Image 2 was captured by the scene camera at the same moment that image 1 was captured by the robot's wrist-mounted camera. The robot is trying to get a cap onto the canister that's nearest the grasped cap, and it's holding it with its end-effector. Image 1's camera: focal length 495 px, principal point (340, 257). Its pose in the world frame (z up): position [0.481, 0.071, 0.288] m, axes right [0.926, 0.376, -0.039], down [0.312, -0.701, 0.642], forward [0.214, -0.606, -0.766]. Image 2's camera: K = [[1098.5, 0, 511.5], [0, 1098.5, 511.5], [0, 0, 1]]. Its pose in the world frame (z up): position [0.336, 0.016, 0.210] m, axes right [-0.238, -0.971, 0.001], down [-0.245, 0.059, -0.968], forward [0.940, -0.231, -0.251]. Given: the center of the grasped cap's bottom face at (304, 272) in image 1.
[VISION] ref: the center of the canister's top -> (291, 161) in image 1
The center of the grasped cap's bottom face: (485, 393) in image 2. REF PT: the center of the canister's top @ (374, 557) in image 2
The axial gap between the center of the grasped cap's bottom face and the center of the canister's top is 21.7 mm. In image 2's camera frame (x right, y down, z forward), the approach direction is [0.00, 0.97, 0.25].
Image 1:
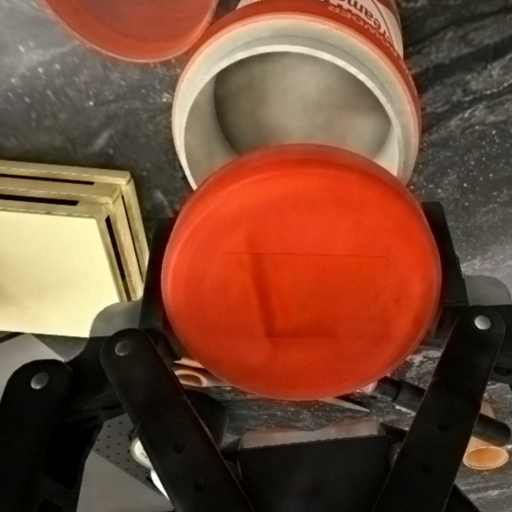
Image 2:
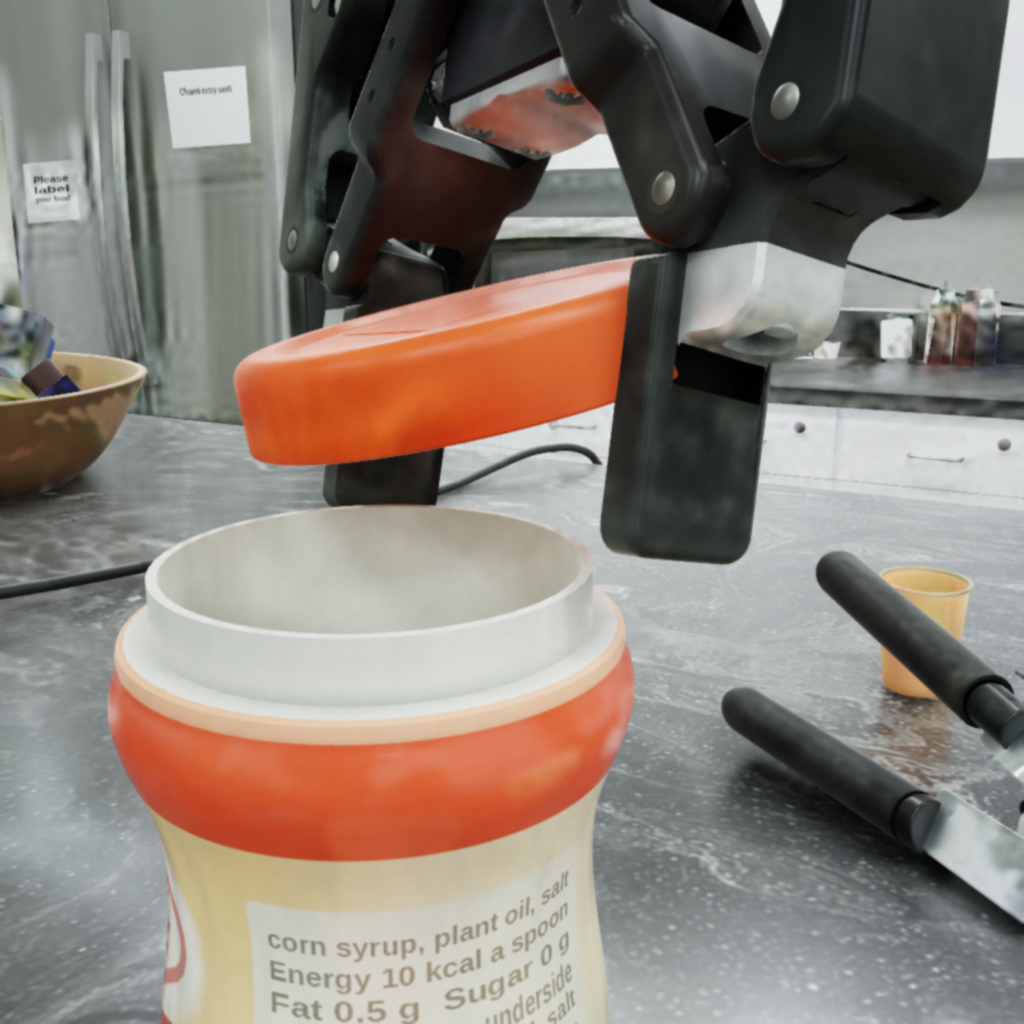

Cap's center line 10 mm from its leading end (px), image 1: (305, 292)
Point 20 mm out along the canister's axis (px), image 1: (282, 200)
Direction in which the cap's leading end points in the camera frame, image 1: [-0.08, -0.49, 0.87]
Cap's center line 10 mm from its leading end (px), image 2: (471, 330)
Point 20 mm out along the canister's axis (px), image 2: (370, 422)
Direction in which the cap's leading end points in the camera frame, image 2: [0.22, 0.94, 0.26]
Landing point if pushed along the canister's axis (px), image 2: (486, 526)
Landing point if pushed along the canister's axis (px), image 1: (310, 227)
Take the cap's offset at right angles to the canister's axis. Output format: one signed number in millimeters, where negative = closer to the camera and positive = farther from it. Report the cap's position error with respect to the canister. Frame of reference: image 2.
16
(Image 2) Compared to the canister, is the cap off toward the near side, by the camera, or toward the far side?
Toward the far side, 16 mm.
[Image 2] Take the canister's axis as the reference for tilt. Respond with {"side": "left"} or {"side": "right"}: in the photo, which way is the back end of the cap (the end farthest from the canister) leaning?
{"side": "left"}
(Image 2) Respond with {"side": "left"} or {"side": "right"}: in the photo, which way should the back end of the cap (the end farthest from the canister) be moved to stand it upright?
{"side": "right"}
